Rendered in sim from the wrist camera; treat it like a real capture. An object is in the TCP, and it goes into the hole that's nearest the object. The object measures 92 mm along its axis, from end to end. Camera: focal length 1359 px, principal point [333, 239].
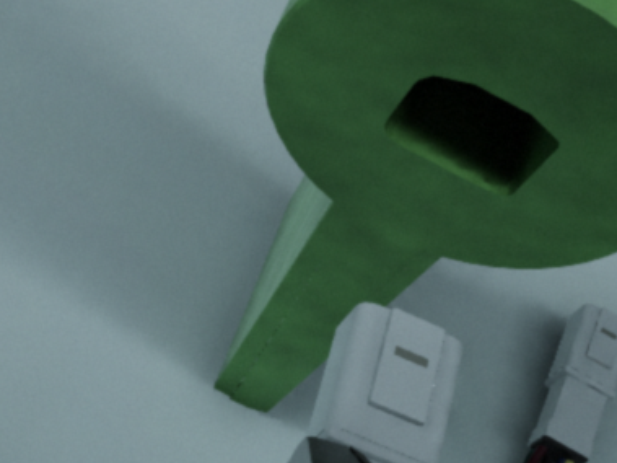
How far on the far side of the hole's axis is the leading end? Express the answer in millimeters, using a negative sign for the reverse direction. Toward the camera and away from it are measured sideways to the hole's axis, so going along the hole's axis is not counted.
-2.0
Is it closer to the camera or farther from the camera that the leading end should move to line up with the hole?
farther
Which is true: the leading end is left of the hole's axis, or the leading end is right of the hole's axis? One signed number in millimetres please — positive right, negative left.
-0.4
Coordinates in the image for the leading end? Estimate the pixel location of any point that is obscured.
[401, 335]
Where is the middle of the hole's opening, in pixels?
[470, 134]
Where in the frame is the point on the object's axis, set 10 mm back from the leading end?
[374, 427]
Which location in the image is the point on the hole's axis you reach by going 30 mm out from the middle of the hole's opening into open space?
[395, 370]
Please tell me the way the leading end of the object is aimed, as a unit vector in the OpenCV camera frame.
[0.27, -0.77, 0.57]
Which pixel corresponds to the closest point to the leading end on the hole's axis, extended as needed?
[402, 347]
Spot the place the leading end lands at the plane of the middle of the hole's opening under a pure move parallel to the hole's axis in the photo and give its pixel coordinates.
[470, 120]
